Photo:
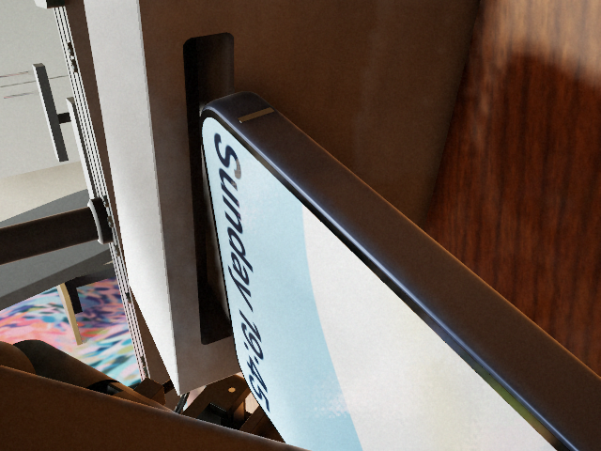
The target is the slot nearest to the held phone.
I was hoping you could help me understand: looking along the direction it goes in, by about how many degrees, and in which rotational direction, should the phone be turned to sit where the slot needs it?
5° clockwise
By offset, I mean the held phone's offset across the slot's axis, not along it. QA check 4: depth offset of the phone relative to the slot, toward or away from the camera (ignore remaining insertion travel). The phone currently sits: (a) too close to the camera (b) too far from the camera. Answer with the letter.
b
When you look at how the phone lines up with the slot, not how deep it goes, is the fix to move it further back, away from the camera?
No
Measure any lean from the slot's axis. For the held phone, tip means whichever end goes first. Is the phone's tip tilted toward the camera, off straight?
No.
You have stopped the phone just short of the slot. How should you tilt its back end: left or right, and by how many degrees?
Left, 5°
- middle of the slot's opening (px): (214,217)
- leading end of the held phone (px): (235,248)
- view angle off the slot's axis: 44 deg
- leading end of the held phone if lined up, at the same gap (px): (223,231)
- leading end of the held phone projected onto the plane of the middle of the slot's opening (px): (226,234)
